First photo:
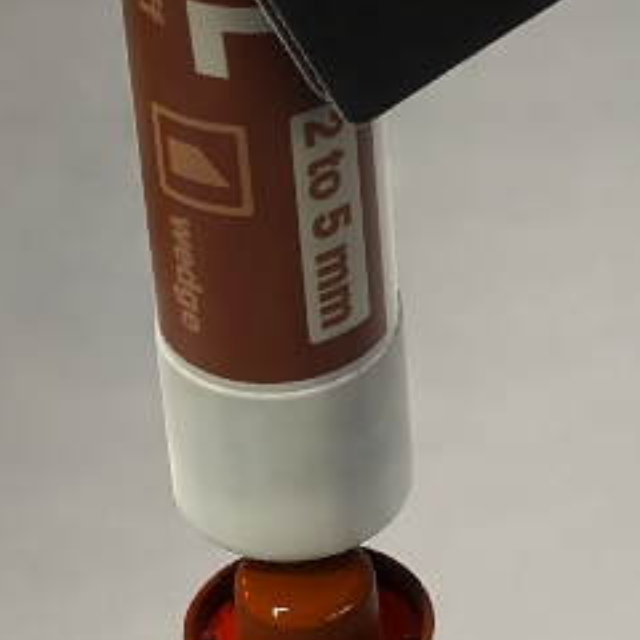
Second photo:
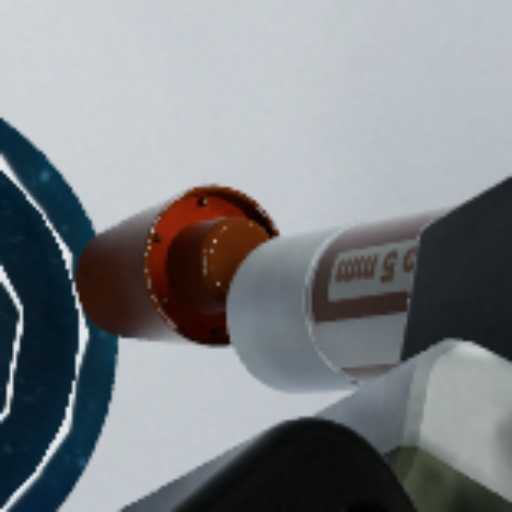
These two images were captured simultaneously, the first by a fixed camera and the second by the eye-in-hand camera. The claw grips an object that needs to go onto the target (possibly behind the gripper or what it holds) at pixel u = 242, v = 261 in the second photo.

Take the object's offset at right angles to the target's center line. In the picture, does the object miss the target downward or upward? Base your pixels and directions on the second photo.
It misses downward in the picture.
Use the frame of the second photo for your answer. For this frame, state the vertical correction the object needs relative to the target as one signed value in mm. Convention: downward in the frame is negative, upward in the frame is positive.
+6.9 mm
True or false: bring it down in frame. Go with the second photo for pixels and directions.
False
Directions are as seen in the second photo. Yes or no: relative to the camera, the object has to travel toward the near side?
Yes
